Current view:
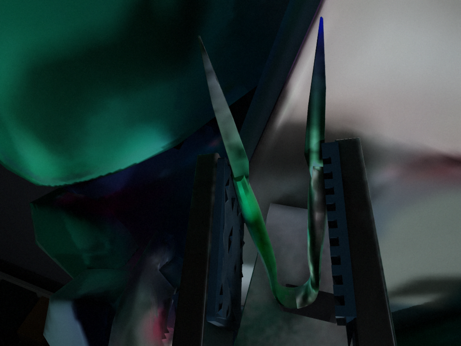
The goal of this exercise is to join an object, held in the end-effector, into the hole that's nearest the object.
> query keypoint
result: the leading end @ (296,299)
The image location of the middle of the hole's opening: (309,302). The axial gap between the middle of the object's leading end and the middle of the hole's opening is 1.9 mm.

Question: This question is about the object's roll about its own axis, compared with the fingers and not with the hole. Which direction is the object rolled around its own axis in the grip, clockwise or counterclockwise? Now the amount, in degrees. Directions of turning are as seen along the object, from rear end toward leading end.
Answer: 9.4° counterclockwise

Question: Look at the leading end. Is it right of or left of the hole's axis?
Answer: Left

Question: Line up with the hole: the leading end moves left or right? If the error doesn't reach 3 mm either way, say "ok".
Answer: Right

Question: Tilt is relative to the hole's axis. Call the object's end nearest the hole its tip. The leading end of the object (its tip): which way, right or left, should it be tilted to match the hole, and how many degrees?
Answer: Left, 7.7°

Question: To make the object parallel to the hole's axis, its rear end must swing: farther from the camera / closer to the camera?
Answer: Farther

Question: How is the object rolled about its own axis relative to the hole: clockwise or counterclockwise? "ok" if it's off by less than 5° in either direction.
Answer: Counterclockwise

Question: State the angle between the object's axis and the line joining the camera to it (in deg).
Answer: 26.7

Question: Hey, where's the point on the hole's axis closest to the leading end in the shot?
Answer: (310,300)

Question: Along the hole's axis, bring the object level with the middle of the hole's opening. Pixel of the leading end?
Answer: (296,301)
